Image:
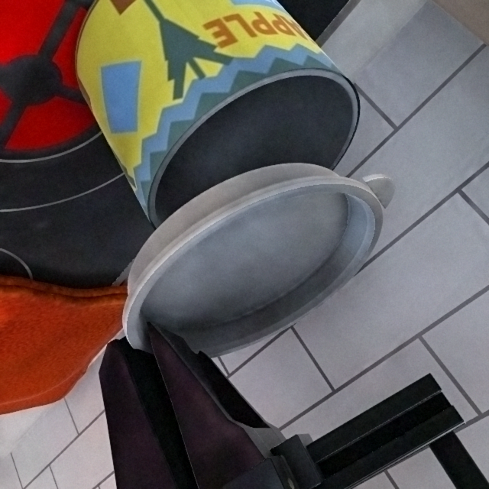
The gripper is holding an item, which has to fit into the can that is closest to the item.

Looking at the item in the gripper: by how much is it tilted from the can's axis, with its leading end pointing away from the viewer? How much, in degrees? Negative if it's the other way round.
7
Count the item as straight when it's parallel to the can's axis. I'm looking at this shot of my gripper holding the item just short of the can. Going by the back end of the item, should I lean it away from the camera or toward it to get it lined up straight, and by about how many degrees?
Away from the camera, 7°
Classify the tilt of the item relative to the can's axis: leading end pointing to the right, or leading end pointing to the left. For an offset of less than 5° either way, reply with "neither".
neither
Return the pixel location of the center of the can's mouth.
x=259, y=171
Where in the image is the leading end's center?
x=245, y=254
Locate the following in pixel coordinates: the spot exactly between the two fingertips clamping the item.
x=157, y=342
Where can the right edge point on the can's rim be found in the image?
x=353, y=108
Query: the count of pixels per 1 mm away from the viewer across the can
2.0
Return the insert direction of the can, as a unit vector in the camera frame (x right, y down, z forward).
[-0.48, -0.77, 0.41]
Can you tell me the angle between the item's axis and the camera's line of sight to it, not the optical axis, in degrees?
60°
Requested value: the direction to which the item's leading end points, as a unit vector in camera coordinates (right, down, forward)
[-0.43, -0.74, 0.51]
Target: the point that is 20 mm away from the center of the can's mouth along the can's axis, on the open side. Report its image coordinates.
x=299, y=228
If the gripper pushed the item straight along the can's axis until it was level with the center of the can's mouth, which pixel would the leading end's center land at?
x=209, y=196
